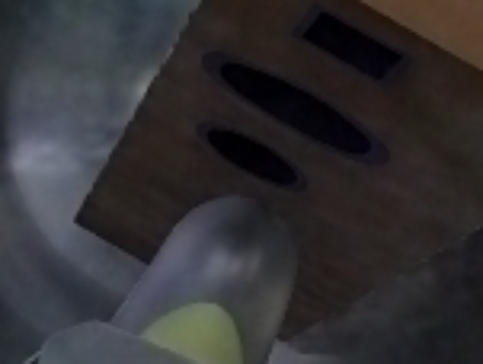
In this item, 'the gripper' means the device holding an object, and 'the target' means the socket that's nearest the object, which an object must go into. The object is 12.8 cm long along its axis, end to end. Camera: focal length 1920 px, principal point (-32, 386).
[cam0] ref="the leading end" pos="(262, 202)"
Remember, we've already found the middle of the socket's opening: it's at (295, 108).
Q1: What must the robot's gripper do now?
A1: Swing the object's rear end 6° closer to the camera, pivoting on its leading end. Move the object 1 mm left and 5 mm closer to the camera. Then guide it straight in.
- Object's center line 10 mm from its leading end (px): (204, 311)
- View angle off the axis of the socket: 71°
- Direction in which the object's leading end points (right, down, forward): [0.47, -0.88, 0.01]
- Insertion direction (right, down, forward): [0.50, -0.86, 0.12]
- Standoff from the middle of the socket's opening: 6 mm
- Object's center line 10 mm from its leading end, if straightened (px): (203, 308)
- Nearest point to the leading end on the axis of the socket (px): (256, 178)
